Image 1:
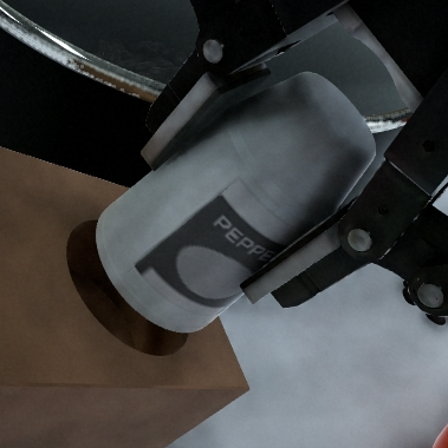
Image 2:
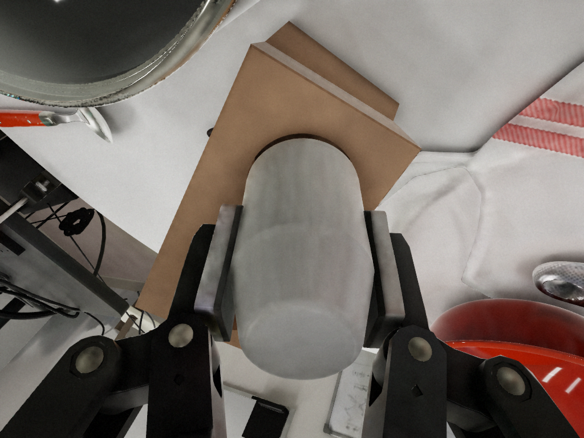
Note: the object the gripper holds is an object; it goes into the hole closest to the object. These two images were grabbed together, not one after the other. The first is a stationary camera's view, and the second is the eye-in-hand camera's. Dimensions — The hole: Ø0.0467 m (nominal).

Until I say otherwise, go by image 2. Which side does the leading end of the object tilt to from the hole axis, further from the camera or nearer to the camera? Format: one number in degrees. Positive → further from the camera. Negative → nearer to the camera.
-4.9
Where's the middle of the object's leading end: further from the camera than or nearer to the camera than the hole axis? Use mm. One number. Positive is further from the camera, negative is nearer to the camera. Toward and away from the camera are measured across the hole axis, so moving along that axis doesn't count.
-3
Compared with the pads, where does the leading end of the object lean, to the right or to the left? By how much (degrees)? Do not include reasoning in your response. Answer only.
0.0°
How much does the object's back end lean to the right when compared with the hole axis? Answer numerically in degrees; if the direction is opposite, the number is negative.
0.0
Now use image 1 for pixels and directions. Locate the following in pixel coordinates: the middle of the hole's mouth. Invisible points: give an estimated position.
(131, 284)
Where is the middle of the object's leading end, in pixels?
(158, 265)
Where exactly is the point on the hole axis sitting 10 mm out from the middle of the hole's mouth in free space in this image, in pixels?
(154, 265)
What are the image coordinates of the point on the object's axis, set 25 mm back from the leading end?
(216, 216)
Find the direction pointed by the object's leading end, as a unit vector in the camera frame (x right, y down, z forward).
[-0.68, 0.57, 0.46]
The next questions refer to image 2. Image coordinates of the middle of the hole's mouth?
(301, 188)
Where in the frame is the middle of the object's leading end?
(302, 192)
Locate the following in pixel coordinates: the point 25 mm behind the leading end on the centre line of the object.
(302, 228)
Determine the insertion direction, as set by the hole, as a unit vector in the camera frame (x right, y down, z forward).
[0.03, -0.48, 0.88]
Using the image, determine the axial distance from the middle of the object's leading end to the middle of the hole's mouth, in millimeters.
10
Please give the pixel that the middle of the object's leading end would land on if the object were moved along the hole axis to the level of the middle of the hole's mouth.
(302, 182)
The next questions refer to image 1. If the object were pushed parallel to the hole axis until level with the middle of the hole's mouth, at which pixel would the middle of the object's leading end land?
(136, 283)
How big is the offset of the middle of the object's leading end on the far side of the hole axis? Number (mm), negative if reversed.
+3
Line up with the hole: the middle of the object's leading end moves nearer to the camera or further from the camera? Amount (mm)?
3 mm nearer
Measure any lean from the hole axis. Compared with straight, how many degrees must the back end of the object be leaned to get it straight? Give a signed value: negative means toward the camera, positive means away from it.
+4.9°
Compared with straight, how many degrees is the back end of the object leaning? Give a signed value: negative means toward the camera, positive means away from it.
-4.9°
